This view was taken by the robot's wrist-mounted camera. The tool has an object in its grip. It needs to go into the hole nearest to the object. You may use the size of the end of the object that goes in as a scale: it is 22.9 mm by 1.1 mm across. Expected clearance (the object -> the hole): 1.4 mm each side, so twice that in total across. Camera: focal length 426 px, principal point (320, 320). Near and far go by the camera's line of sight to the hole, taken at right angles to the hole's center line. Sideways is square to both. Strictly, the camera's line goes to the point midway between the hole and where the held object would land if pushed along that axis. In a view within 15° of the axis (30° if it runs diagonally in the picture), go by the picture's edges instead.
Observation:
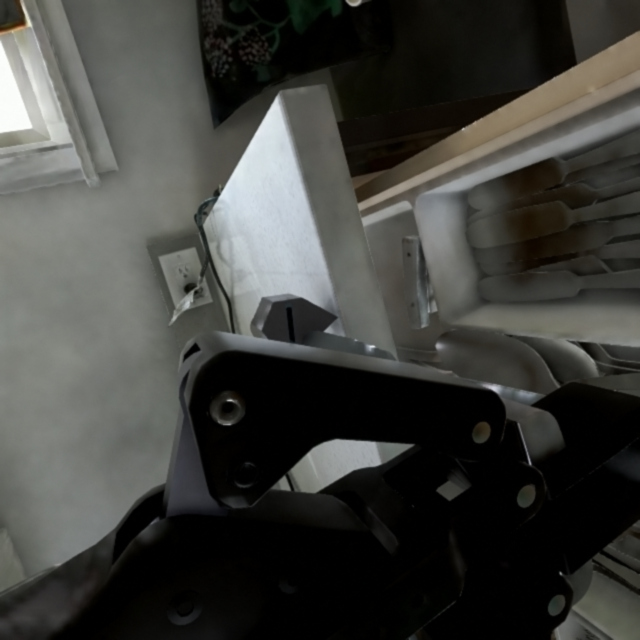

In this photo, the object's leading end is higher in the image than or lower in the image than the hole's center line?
Lower

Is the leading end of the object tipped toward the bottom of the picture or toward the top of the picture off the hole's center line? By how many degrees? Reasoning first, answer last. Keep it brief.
Leading end at (301, 344)
10 mm back along its center line: (308, 346)
If it were straight, that would be at (306, 347)
The difference has a component of 1.5 px toward the top of the picture
At about 1.57 px/mm, that's 1.5 / 1.57 = 1.0 mm
Its rear end leans asin(1.0 / 10) = 6° that way, so its leading end points toward the bottom of the picture
Answer: Down, 6°

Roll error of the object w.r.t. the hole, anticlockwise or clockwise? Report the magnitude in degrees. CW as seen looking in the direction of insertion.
Clockwise, 11°

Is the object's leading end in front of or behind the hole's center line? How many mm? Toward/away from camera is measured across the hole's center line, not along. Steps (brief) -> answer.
Leading end at (301, 344), hole at (290, 325)
Gap along the axis ≈ 15.5 mm
Pushed straight in, it lands at (293, 339)
Its miss has a component of 9.8 px away from the viewer
Scale that way ≈ 1.35 px/mm
Offset = 9.8 / 1.35 = 7.3 mm
Answer: Behind, 7.3 mm

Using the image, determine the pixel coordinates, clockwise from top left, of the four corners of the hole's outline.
(286, 307), (291, 306), (295, 343), (290, 344)

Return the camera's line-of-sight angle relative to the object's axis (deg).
26°

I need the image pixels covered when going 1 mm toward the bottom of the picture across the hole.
1.5

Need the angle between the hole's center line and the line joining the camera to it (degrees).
21°

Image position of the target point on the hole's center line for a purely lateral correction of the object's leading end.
(298, 329)
